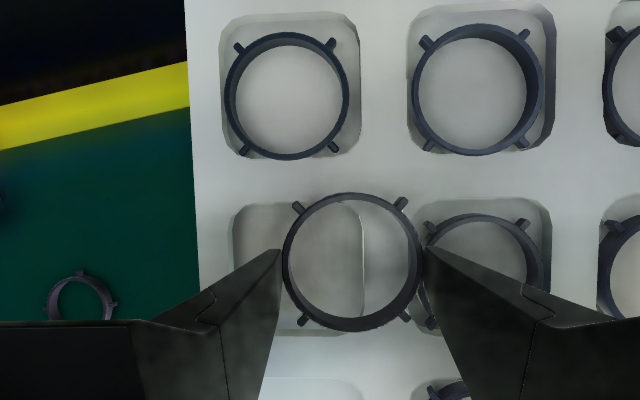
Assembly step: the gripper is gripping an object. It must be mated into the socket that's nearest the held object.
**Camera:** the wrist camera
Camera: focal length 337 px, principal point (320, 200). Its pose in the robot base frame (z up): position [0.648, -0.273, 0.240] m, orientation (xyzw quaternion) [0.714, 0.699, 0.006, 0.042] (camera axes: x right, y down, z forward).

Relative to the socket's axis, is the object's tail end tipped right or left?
right
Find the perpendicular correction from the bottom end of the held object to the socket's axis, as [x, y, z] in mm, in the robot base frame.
[7.0, -20.5, 0.0]
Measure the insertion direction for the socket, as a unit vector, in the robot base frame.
[0.00, 0.00, -1.00]
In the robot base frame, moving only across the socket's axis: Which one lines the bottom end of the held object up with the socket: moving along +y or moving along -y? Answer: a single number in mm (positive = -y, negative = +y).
20.5
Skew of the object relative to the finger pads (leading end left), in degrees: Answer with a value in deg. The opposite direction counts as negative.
1
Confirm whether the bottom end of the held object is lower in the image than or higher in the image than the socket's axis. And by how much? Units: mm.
higher, 7.5 mm
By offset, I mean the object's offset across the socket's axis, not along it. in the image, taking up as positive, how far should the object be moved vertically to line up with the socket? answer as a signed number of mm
-7.5 mm
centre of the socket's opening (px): (295, 270)
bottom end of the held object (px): (350, 258)
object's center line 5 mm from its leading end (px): (351, 262)
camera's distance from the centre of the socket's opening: 13.2 cm
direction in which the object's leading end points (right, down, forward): [0.00, -0.06, 1.00]
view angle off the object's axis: 15°
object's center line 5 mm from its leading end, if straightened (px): (351, 262)
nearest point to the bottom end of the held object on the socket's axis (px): (291, 279)
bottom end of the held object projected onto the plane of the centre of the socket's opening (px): (349, 251)
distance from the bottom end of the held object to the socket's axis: 21.7 mm
